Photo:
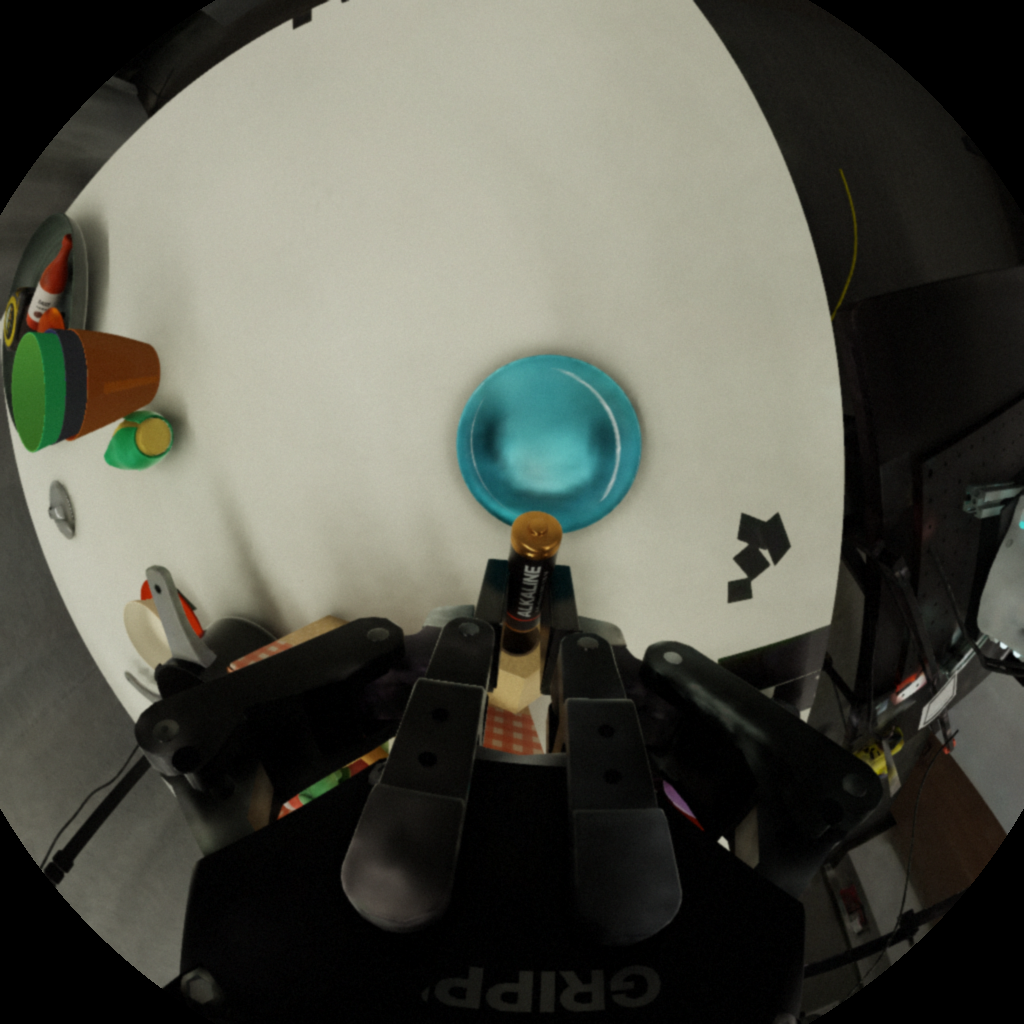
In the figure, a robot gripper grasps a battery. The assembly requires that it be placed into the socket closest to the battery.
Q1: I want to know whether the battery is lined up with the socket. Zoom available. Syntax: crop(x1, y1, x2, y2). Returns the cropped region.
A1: crop(410, 480, 620, 690)
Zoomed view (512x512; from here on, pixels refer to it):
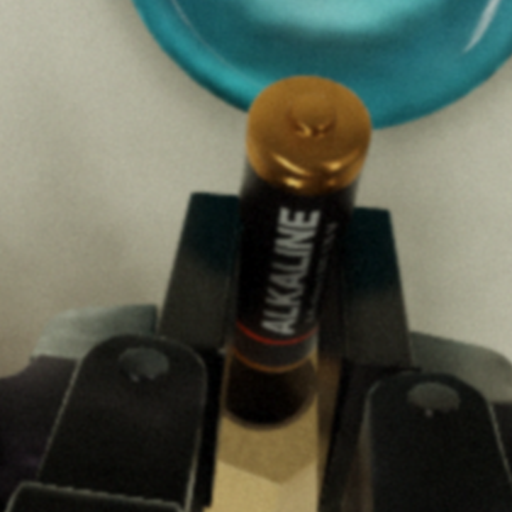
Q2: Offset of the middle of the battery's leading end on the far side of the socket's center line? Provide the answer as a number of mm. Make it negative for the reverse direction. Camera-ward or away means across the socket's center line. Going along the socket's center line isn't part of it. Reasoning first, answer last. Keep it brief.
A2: Leading end at [272, 332], socket at [262, 381]
Gap along the axis ≈ 30.1 mm
Pushed straight in, it lands at [258, 415]
Its miss has a component of 35.0 px toward the camera
Scale that way ≈ 5.03 px/mm
Offset = 35.0 / 5.03 = 7.0 mm
Answer: -7.0
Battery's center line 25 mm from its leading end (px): [289, 239]
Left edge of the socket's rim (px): [214, 373]
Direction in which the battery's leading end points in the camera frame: [-0.07, 0.69, 0.72]
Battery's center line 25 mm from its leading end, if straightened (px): [288, 237]
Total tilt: 1°
